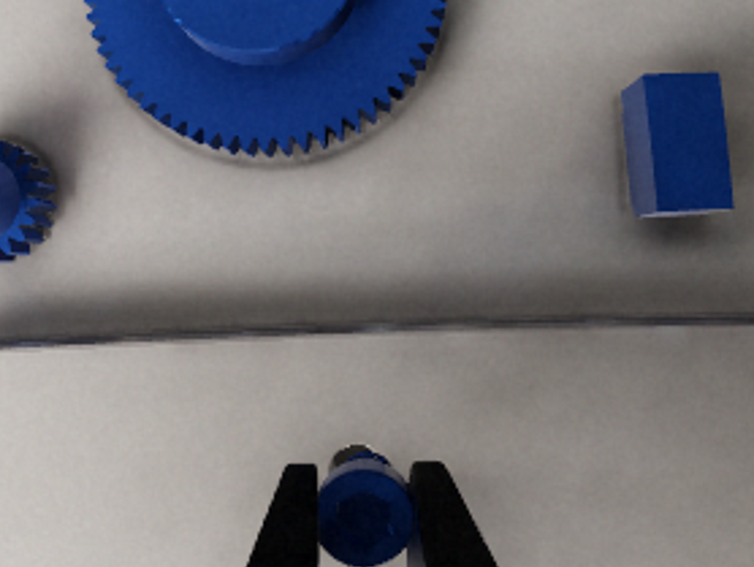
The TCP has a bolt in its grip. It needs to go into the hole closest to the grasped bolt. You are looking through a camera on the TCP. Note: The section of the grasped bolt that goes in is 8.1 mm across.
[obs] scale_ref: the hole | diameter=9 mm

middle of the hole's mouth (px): (356, 472)
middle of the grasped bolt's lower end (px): (367, 477)
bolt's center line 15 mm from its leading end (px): (365, 498)
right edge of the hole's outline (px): (384, 472)
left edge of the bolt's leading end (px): (340, 476)
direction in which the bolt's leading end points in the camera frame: [0.16, -0.16, 0.97]
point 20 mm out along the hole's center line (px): (352, 496)
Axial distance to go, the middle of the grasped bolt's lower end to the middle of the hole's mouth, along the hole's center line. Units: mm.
Unclear from nearly end-on: probably 2 to 20 mm. A side view would help.
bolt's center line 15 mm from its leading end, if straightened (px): (365, 497)
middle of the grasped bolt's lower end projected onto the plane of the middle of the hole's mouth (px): (369, 462)
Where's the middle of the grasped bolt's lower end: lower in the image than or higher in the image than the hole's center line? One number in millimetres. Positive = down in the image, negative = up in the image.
-2
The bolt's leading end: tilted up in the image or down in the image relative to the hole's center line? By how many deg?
0°
